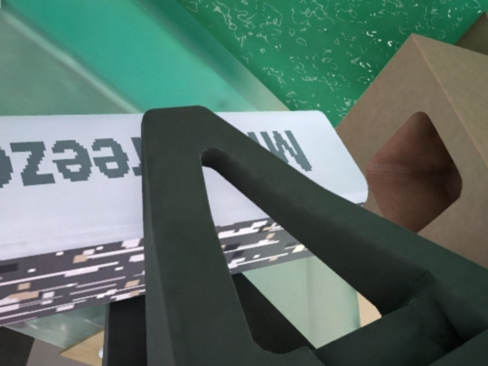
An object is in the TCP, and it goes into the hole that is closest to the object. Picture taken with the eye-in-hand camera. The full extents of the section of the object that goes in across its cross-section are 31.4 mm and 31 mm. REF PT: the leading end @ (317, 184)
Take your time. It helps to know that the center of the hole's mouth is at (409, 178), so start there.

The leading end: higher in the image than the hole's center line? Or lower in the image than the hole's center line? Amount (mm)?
Lower, 3.9 mm
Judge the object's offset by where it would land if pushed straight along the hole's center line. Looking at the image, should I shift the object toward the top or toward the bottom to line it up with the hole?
Shift it toward the top of the image.
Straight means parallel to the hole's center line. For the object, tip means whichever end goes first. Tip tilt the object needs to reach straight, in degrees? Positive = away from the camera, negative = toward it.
-4°
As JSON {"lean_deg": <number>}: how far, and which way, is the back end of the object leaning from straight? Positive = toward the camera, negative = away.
{"lean_deg": 4}
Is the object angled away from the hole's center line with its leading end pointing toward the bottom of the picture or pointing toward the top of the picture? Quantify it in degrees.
Up, 9 degrees
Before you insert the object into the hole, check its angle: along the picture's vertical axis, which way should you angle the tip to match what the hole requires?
Down
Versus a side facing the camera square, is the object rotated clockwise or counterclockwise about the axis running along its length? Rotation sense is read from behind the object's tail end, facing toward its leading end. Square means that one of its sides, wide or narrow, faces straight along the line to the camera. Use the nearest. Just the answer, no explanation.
Counterclockwise
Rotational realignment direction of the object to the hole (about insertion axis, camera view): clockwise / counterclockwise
clockwise
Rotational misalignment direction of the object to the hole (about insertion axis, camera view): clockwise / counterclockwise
counterclockwise
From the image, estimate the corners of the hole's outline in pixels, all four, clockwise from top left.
(422, 103), (469, 190), (397, 249), (362, 168)
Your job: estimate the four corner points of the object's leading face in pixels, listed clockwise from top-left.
(317, 102), (375, 194), (317, 261), (272, 176)
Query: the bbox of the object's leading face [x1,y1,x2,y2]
[272, 102, 375, 261]
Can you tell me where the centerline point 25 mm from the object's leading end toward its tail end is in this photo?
(239, 194)
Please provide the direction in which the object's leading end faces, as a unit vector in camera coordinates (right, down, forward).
[0.81, -0.11, 0.58]
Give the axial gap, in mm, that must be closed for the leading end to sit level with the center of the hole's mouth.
35.3 mm
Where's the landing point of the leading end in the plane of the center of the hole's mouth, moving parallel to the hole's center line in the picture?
(409, 190)
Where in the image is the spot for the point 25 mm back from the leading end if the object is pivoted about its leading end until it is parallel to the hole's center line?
(235, 178)
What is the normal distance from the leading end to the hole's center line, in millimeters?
3.9 mm
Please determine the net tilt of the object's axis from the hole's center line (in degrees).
9 degrees
